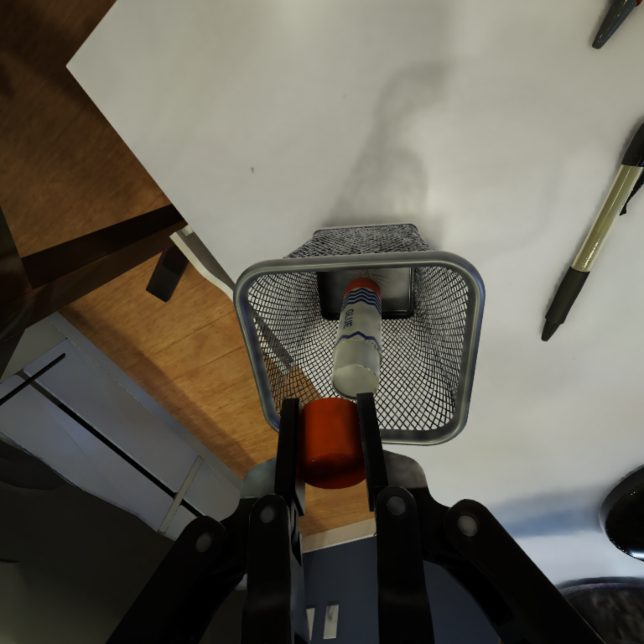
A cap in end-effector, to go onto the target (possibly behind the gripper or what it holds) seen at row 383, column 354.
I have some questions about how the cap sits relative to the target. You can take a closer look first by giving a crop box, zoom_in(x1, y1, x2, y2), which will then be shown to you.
zoom_in(250, 330, 470, 550)
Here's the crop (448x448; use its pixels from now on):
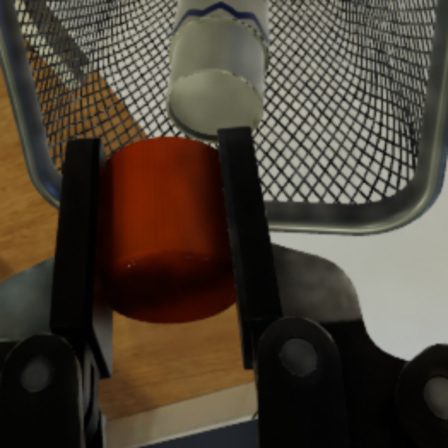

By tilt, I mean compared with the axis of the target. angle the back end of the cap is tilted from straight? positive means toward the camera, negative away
-8°

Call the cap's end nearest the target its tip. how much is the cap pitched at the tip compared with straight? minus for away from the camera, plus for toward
+8°

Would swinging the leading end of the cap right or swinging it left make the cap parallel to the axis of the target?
right

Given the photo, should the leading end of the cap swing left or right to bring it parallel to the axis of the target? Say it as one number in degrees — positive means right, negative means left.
10

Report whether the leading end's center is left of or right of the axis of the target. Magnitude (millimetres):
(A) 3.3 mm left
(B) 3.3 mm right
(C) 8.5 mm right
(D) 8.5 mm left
D

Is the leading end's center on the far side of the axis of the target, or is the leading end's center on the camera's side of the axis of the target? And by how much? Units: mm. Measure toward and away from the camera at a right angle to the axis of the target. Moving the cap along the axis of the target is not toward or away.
camera's side, 1.3 mm
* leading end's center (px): (166, 176)
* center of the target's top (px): (214, 107)
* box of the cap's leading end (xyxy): [101, 135, 231, 212]
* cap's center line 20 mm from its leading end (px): (170, 269)
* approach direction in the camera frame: [0.15, -0.51, 0.85]
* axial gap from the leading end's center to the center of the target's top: 24.5 mm
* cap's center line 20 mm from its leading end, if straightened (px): (152, 259)
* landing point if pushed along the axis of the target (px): (179, 98)
